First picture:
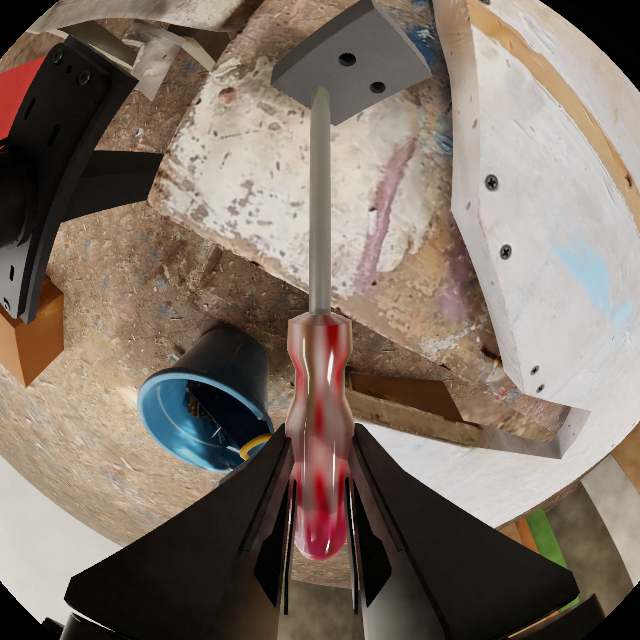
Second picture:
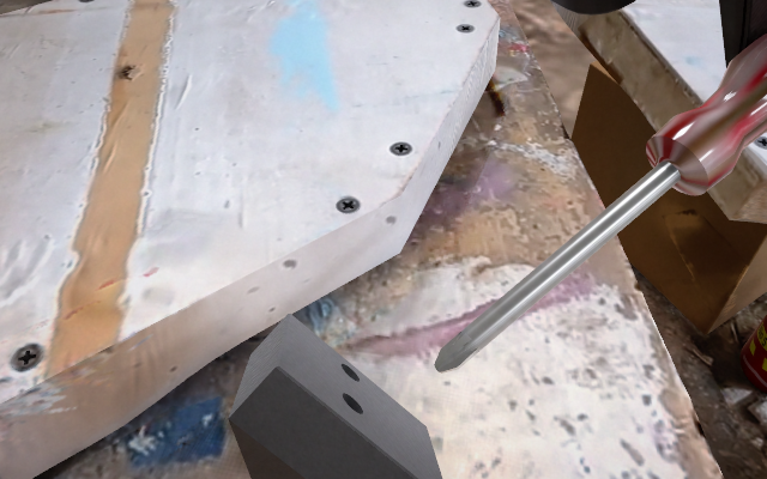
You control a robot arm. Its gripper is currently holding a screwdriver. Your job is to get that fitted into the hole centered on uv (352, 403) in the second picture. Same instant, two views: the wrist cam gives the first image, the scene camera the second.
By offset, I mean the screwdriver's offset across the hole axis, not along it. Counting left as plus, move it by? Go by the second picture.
8.5 mm
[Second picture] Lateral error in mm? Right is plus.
8.5 mm
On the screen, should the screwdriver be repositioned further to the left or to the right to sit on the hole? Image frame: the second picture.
It should be repositioned further to the left.
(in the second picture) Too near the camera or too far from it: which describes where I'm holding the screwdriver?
Too near the camera.
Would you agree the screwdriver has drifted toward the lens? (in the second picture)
Yes
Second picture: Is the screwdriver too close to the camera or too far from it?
Too close
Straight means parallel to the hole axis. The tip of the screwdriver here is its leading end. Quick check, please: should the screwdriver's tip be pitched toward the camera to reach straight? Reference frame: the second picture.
No
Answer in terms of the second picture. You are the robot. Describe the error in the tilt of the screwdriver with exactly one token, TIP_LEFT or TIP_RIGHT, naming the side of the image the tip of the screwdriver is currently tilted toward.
TIP_LEFT
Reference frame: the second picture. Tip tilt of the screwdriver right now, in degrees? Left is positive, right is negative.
+6.4°
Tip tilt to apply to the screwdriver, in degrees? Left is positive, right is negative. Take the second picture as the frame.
-6.4°
